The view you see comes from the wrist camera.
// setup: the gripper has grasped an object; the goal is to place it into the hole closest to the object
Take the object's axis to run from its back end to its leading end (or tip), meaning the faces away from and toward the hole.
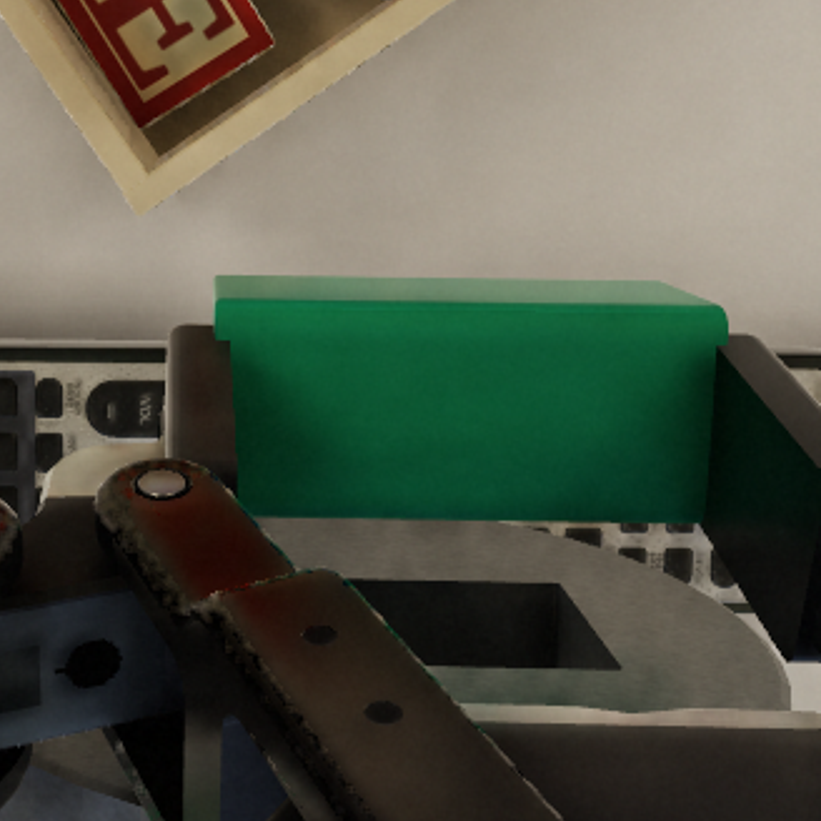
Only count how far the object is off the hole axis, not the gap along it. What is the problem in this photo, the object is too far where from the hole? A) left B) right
B
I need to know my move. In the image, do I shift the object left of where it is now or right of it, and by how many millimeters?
Left of it, 12.6 mm
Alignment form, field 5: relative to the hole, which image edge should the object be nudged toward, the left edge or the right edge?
Left edge
